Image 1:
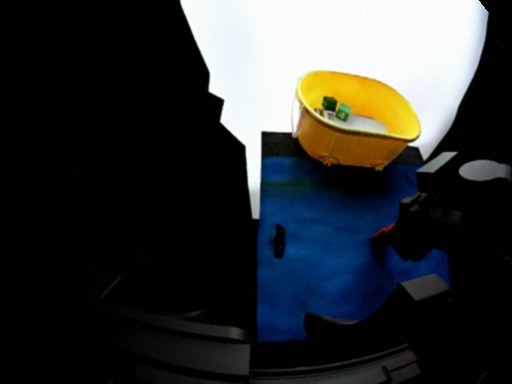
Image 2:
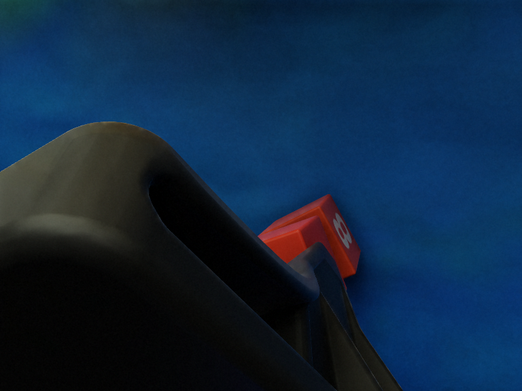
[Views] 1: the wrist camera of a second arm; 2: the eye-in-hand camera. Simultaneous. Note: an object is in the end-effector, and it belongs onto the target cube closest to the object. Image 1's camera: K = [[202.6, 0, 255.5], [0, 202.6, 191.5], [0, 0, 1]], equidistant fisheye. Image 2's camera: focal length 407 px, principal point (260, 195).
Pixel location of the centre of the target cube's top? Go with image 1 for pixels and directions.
(384, 237)
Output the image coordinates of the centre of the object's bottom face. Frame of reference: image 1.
(385, 237)
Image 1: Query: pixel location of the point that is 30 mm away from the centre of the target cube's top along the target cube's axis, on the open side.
(393, 233)
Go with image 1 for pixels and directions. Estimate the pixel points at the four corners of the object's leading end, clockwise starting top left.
(376, 234), (386, 228), (393, 240), (383, 247)
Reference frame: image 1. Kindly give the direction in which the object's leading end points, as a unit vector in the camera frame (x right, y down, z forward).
[0.05, 0.49, 0.87]
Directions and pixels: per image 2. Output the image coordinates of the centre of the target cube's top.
(304, 255)
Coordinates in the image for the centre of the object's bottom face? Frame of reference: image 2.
(297, 263)
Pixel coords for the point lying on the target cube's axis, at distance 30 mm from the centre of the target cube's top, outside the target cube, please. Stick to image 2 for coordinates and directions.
(286, 284)
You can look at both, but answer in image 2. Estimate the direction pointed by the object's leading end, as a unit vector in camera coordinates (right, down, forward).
[0.34, -0.10, 0.94]
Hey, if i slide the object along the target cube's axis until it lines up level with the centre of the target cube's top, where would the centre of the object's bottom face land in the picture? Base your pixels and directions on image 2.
(299, 259)
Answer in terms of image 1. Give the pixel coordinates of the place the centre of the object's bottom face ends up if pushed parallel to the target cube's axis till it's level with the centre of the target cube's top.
(384, 238)
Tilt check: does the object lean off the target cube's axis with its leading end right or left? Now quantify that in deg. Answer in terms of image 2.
3° right
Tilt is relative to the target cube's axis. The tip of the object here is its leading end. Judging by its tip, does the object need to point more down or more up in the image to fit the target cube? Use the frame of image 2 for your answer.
up
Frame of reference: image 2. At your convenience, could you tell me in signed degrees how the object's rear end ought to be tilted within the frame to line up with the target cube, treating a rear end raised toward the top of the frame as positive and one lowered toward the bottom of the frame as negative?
-4°
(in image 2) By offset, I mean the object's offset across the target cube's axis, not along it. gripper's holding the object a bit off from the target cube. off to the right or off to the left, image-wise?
to the left
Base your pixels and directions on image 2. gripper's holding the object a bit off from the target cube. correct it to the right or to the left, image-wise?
to the right
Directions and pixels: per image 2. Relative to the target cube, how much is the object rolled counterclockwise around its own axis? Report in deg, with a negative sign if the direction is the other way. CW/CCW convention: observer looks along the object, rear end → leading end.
-6
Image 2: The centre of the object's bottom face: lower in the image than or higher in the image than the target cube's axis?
Lower
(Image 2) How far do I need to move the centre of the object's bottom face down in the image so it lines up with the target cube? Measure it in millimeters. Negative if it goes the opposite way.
-1.8
